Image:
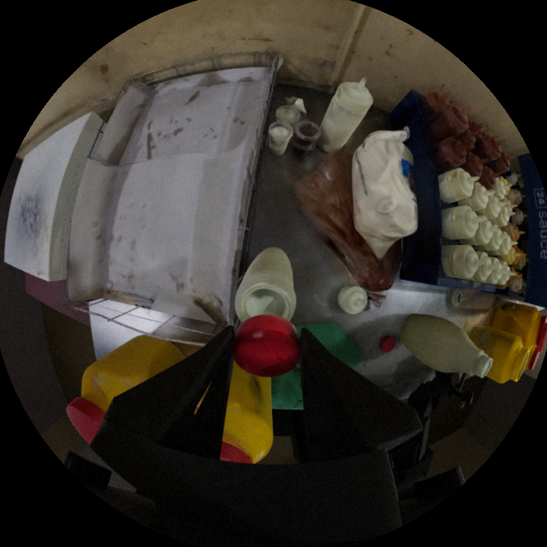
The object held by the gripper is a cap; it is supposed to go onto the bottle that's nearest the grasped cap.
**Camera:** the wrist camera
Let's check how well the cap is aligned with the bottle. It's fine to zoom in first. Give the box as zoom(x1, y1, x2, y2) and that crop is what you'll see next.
zoom(160, 230, 340, 410)
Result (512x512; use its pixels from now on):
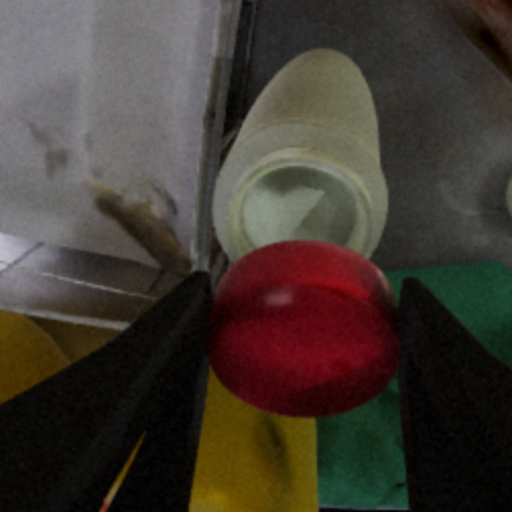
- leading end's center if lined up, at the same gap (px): (299, 243)
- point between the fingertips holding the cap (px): (305, 298)
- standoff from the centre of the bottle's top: 9 mm
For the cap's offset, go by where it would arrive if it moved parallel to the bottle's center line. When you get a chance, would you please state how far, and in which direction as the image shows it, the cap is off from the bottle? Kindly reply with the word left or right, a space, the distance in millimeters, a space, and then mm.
right 1 mm
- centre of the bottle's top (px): (299, 231)
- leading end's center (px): (305, 314)
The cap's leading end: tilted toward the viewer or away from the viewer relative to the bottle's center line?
toward
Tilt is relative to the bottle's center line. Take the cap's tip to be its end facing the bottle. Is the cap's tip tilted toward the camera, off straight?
Yes.
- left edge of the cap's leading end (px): (214, 311)
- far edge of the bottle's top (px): (299, 301)
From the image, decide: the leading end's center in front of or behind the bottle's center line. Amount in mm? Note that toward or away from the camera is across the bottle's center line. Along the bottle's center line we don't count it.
16 mm behind
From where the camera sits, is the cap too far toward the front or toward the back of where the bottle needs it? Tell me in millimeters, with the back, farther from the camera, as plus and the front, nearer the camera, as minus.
+16 mm
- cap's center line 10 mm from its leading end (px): (303, 347)
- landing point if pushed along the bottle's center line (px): (304, 298)
